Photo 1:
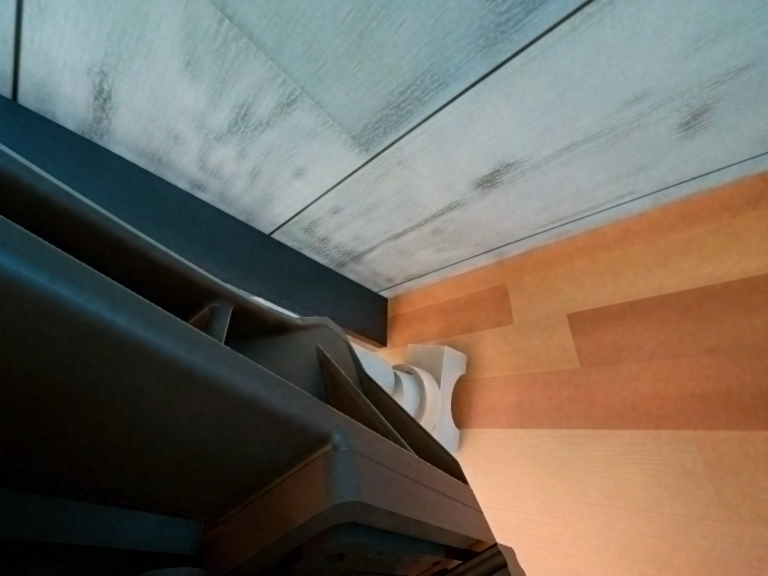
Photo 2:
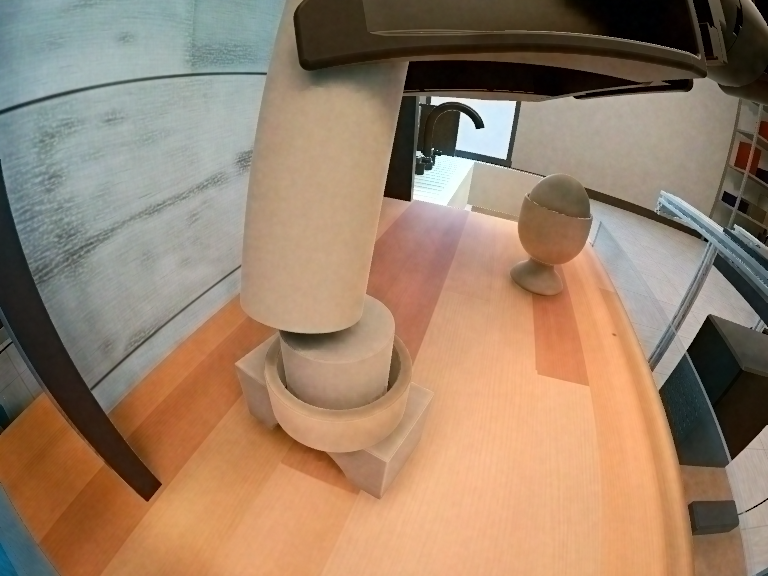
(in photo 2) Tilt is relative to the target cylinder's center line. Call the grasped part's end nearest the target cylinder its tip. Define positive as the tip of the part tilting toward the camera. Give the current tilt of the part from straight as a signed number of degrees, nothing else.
13

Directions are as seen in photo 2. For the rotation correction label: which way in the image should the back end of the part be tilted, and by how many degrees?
Left, 8°

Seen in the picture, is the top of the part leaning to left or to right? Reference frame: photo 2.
right

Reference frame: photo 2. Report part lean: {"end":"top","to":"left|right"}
{"end":"top","to":"right"}

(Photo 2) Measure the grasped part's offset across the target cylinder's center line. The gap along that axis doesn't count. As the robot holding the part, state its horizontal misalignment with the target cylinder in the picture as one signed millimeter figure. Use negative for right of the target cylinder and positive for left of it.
+8 mm

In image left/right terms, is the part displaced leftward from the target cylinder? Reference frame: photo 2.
Yes
